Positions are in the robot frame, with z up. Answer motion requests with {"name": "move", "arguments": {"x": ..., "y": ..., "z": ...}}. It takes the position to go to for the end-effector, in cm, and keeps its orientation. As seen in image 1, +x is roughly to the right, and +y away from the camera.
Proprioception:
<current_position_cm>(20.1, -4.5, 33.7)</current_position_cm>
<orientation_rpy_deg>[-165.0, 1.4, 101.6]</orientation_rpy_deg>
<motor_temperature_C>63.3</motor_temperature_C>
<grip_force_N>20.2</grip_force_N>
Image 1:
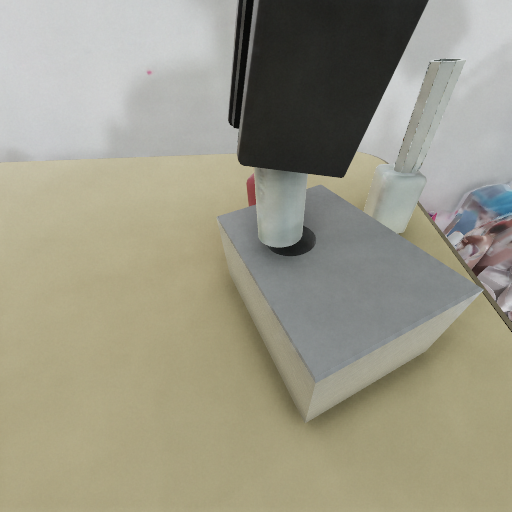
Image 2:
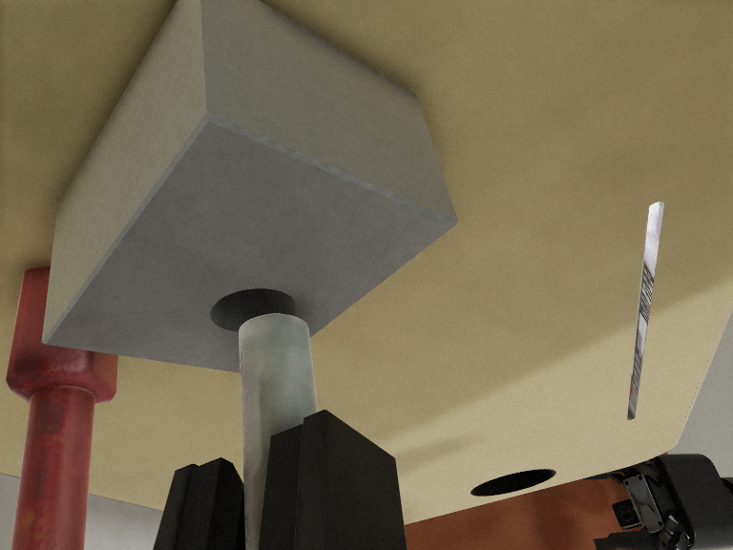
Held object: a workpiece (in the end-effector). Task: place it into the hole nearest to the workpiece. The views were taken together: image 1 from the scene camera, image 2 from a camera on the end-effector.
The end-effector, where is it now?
(20.1, -4.5, 33.7)
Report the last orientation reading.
[-165.0, 1.4, 101.6]
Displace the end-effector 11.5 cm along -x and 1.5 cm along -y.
{"name": "move", "arguments": {"x": 8.6, "y": -6.0, "z": 33.7}}
